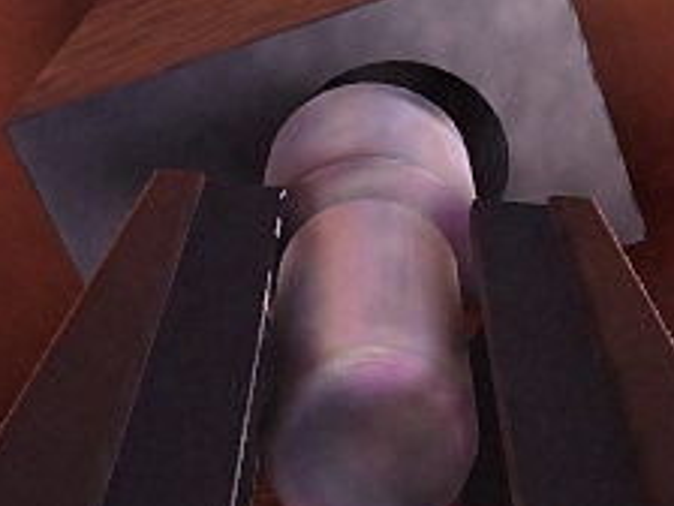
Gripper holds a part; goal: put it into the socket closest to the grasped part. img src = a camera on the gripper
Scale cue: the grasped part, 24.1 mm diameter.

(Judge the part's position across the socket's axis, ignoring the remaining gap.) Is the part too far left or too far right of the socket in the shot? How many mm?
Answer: Left, 3.3 mm

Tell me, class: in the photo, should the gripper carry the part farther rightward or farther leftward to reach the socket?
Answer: It should carry it farther rightward.

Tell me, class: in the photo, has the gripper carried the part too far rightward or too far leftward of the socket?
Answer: It has carried it too far leftward.

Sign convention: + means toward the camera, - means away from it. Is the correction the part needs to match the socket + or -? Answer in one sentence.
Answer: The correction is +.

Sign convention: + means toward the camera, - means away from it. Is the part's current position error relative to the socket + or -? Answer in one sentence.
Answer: The error is -.

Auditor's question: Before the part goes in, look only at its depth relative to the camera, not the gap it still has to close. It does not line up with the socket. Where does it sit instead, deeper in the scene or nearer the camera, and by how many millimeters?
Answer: Deeper in the scene, 0.7 mm
